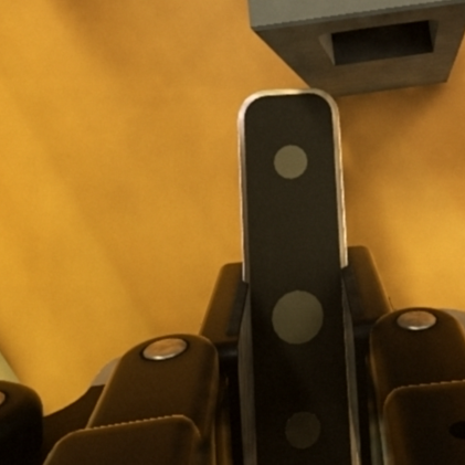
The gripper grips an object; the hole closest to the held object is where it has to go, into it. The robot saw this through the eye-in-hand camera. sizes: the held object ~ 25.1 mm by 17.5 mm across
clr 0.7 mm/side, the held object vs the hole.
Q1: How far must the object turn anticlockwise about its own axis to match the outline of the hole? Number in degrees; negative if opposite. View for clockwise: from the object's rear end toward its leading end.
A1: 9
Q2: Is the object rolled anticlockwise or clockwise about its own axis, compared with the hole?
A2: clockwise
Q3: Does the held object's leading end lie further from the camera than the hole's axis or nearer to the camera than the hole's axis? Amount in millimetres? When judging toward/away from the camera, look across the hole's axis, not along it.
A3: further, 17.0 mm
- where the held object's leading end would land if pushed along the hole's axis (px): (287, 74)
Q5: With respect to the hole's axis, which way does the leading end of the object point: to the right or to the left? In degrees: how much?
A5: right, 3°
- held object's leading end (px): (288, 92)
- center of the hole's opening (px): (381, 44)
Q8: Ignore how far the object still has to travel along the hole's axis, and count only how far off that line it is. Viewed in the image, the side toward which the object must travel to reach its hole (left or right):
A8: Right
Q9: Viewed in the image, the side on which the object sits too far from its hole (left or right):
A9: Left
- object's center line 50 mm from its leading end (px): (301, 368)
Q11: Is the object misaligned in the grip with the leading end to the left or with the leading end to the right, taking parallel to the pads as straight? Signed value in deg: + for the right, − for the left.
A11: 1
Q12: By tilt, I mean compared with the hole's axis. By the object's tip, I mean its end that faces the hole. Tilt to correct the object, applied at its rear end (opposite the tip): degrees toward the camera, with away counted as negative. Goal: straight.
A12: 5°
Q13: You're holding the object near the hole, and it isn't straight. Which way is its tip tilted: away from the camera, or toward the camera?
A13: toward
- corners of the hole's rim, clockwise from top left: (315, 34), (439, 17), (433, 52), (334, 66)
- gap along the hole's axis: 3.5 mm
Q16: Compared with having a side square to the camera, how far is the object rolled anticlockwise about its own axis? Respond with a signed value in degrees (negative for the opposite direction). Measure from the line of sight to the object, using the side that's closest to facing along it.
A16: 1
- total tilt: 6°
